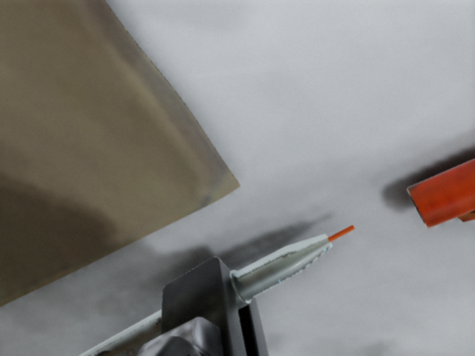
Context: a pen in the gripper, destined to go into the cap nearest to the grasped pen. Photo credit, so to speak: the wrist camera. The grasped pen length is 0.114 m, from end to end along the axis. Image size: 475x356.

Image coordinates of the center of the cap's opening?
(416, 208)

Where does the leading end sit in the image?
(353, 226)

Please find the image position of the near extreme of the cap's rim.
(417, 207)

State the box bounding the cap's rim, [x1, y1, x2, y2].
[408, 192, 425, 223]

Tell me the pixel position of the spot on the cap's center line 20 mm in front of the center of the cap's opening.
(349, 235)

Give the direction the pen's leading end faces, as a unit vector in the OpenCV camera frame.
[0.83, -0.51, -0.22]

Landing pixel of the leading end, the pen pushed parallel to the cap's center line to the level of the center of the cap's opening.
(414, 201)

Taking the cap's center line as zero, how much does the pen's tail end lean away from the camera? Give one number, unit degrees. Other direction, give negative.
-4.3

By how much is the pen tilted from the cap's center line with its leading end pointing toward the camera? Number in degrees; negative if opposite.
-4.3

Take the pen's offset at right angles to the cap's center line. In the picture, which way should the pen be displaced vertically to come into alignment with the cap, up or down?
Down

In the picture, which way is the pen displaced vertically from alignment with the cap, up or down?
Up

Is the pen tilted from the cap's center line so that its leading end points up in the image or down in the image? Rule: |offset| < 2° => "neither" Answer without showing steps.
up
